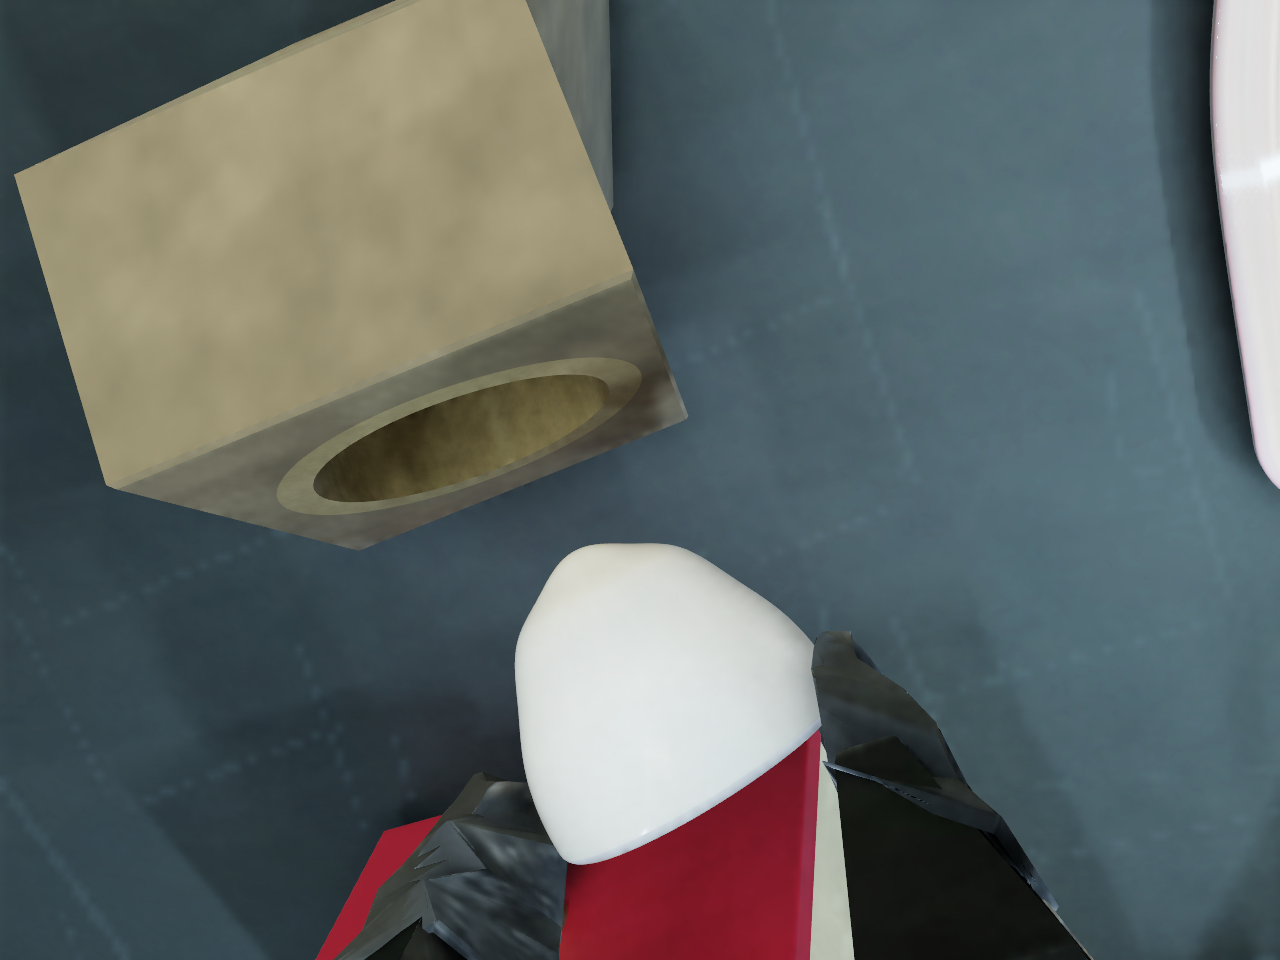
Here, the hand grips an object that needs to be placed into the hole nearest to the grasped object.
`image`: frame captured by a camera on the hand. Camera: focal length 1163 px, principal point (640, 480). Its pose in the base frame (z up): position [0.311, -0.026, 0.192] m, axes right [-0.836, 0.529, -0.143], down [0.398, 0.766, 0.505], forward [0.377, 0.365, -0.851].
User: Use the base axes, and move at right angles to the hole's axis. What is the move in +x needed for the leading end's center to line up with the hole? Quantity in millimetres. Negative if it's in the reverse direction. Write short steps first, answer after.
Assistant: Move right ≈ -7.9 mm, along [-0.88, 0.27, -0.39]
Move away from the camera ≈ 6.2 mm, along [0.48, 0.50, -0.72]
x: -7.9 × -0.88 + 6.2 × 0.48 = 9.9 mm
Answer: 9.9

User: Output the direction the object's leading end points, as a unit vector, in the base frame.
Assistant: [0.12, -0.90, -0.42]

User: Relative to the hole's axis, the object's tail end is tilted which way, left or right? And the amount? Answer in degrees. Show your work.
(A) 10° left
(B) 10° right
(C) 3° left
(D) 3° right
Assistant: Leading end at (572, 552)
30 mm back along its center line: (699, 765)
If it were straight, that would be at (660, 787)
The difference has a component of 45.5 px right
At about 8.37 px/mm, that's 45.5 / 8.37 = 5.4 mm
Its tail end leans asin(5.4 / 30) = 10° that way, so its leading end points left
Answer: B

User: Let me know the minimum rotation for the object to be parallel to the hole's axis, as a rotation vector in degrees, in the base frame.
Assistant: [10, 4, -6]

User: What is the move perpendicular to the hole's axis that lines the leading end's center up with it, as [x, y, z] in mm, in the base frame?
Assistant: [9.9, 0.9, -1.3]

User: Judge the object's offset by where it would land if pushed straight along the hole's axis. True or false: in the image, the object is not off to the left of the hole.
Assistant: True

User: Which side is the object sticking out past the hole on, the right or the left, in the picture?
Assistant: right

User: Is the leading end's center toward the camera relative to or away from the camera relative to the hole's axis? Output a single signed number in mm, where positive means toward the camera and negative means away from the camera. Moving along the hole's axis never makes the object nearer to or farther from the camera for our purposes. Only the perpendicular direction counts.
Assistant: 6.2
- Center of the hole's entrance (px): (465, 442)
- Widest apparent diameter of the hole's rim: 311 px
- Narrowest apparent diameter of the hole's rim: 82 px
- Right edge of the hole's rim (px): (609, 391)
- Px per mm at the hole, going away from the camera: 2.0
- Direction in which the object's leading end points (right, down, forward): [-0.51, -0.85, 0.07]
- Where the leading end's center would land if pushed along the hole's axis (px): (519, 409)
